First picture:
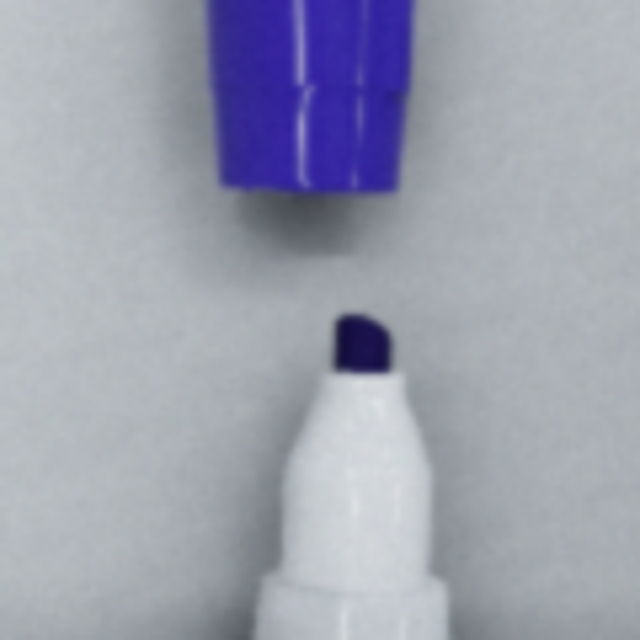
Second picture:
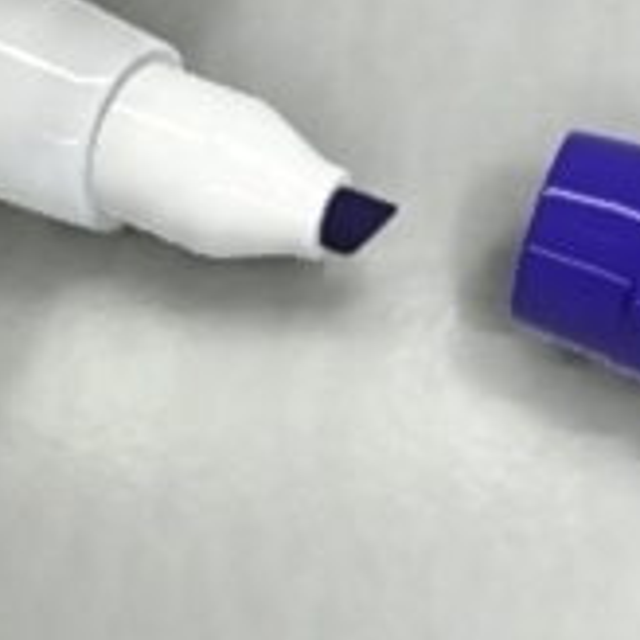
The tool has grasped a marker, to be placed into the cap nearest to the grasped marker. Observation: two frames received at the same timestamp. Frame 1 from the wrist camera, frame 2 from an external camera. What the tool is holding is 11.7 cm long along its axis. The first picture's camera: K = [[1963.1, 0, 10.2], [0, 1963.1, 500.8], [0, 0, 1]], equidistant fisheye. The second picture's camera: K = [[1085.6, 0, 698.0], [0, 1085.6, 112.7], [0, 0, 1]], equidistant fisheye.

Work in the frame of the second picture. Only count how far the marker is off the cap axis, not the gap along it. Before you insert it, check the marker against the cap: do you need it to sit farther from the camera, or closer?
Farther
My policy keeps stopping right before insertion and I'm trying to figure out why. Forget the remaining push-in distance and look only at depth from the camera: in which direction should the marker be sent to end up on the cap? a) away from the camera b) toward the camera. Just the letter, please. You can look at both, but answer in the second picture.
a
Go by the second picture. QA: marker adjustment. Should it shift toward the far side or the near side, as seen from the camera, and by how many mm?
Far side, 2.4 mm
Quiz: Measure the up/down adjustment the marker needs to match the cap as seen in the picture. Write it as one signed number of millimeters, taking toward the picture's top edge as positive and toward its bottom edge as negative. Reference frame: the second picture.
+3.5 mm
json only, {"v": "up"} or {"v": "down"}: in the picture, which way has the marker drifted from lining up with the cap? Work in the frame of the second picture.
{"v": "down"}
